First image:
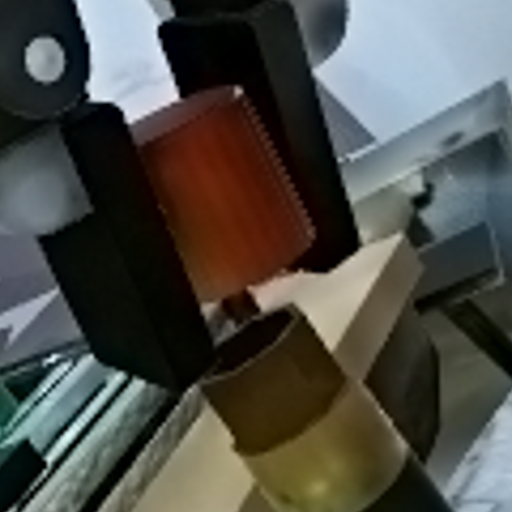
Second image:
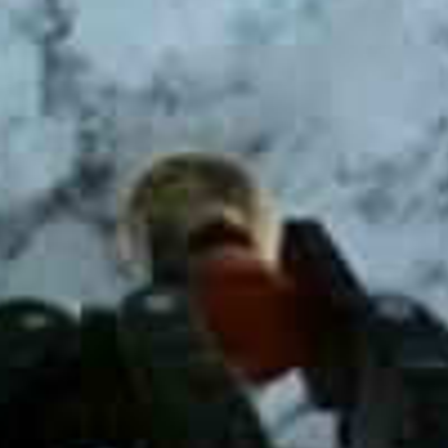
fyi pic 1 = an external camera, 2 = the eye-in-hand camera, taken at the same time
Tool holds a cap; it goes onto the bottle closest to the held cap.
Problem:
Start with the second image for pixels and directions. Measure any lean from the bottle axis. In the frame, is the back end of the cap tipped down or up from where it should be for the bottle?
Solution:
down
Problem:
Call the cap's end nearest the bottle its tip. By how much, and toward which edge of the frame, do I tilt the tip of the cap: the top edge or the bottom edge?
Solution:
9° toward the bottom edge
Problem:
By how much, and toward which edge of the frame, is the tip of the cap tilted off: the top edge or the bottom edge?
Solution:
9° toward the top edge
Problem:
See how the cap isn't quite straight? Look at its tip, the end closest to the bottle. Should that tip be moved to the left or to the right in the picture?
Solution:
Right
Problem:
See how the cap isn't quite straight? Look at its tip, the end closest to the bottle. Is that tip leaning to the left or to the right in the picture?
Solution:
Left
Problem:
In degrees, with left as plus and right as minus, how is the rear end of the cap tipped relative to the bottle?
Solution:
-6°
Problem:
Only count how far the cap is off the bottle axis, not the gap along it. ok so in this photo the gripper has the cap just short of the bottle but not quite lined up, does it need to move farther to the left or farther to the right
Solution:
farther to the left
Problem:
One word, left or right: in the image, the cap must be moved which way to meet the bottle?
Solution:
left
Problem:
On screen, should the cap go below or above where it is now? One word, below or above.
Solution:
above
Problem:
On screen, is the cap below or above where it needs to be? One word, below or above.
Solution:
below
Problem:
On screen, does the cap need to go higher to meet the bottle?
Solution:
Yes
